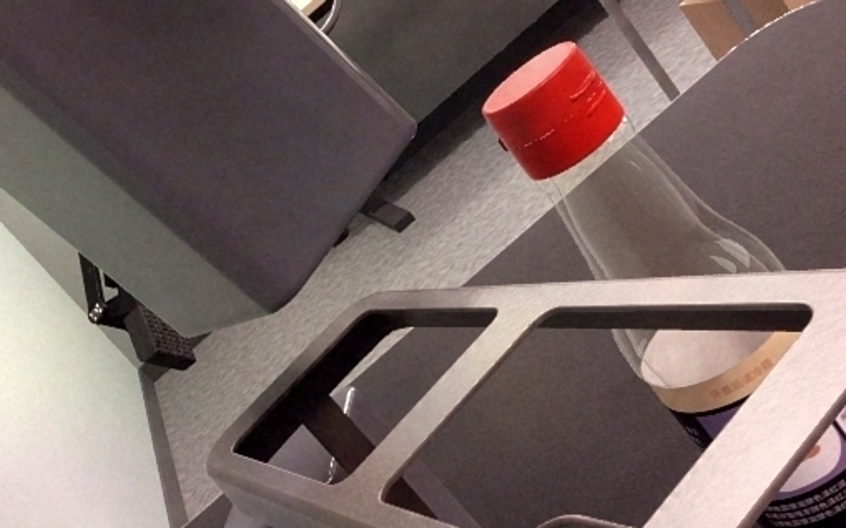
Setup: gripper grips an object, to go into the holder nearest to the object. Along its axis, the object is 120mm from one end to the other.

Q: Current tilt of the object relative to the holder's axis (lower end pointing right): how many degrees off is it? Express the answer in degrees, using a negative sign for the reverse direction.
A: 8

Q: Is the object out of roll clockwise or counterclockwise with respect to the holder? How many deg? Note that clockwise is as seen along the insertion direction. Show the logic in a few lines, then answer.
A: Across its lower end, its midline runs from (226, 330) to (358, 156)
Matched to the holder, that would run from (223, 330) to (361, 154)
So it's rolled about 4° counterclockwise
Answer: counterclockwise, 4 degrees

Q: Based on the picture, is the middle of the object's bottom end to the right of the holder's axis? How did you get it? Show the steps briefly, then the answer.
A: Lower end at (294, 240), holder at (353, 386)
Gap along the axis ≈ 33.1 mm
Pushed straight in, it lands at (404, 367)
Its miss has a component of 50.2 px right
Scale that way ≈ 5.06 px/mm
Offset = 50.2 / 5.06 = 9.9 mm
Answer: yes

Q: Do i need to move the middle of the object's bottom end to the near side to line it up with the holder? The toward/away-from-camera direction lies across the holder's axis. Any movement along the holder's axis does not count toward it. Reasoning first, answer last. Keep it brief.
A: Lower end at (294, 240), holder at (353, 386)
Gap along the axis ≈ 33.1 mm
Pushed straight in, it lands at (404, 367)
Its miss has a component of 18.6 px to the near side
Scale that way ≈ 1.71 px/mm
Offset = 18.6 / 1.71 = 10.9 mm
Answer: no
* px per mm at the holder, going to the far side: 1.6
